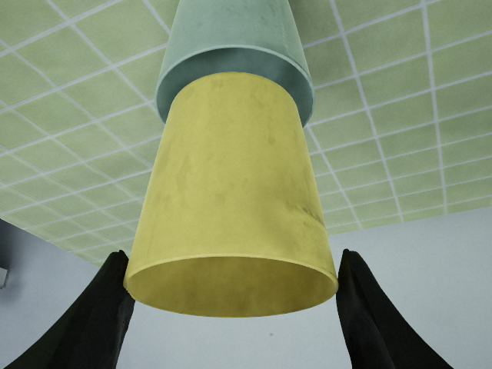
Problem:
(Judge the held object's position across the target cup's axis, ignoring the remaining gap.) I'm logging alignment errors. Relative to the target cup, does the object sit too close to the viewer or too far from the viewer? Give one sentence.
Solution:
It sits too close to the viewer.

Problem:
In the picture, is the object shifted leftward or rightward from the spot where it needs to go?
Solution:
It's shifted leftward.

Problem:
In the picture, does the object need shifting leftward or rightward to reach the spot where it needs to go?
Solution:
It needs shifting rightward.

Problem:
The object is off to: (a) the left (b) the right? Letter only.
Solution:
a
